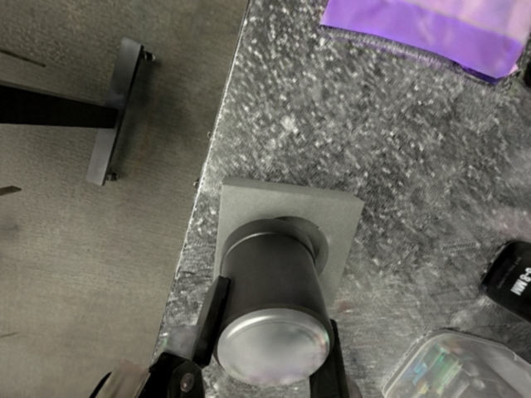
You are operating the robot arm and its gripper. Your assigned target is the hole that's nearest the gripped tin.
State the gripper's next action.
Swing the gripped tin's back end 5° right and 4° closer to the camera, pivoting on its leading end. Move the gripped tin 15 mm right and 11 mm farther from the camera. Then push it straight in.
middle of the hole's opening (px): (285, 257)
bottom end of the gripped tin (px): (267, 258)
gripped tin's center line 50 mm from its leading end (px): (271, 314)
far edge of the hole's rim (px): (294, 291)
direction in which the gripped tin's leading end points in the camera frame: [-0.04, -0.39, 0.92]
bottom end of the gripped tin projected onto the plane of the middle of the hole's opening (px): (265, 252)
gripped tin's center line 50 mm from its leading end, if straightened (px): (278, 309)
